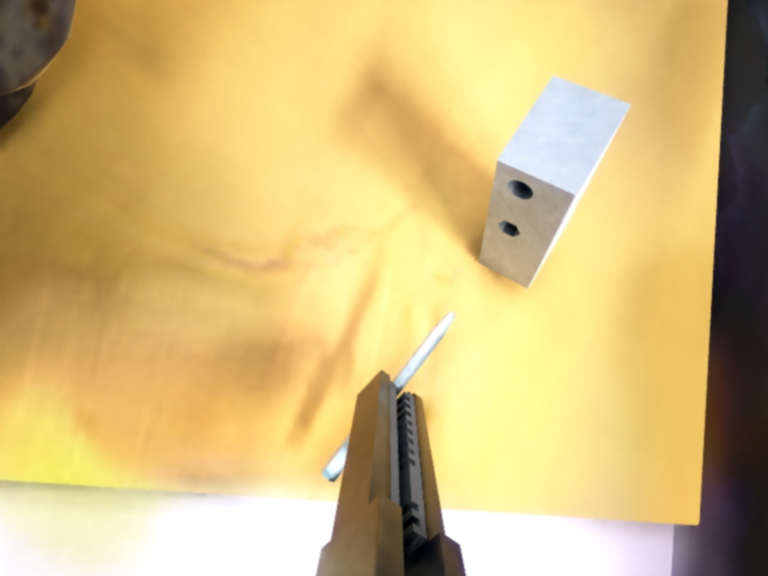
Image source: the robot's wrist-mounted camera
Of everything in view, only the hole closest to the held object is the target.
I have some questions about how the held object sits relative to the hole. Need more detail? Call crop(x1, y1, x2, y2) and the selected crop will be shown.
crop(300, 170, 560, 430)
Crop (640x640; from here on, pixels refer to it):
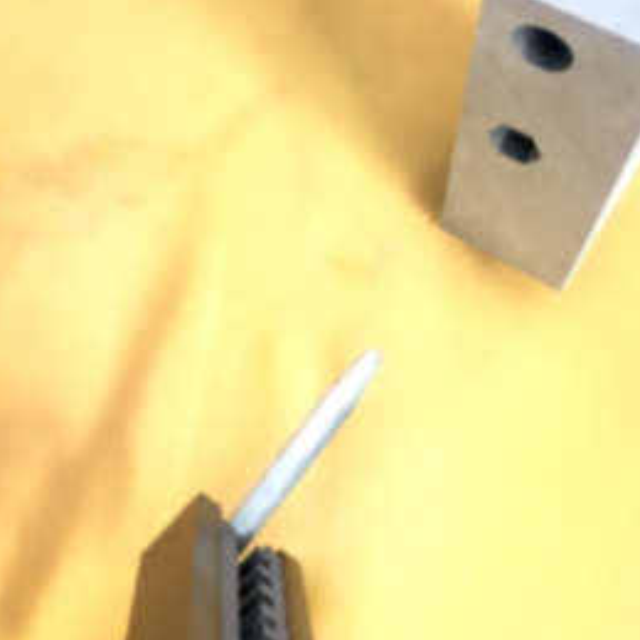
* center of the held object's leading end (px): (375, 352)
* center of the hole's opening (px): (514, 144)
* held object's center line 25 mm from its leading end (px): (261, 501)
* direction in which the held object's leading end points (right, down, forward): [0.61, -0.79, 0.02]
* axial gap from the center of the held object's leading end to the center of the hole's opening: 32.7 mm
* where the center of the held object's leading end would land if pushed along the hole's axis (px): (495, 163)
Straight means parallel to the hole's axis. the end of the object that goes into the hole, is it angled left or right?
right
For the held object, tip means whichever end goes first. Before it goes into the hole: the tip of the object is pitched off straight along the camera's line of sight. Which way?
Toward the lens
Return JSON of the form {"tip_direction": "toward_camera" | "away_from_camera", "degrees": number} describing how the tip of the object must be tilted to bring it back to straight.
{"tip_direction": "away_from_camera", "degrees": 11.2}
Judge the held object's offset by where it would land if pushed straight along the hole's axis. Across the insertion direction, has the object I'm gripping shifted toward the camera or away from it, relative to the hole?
It has shifted away from the camera.
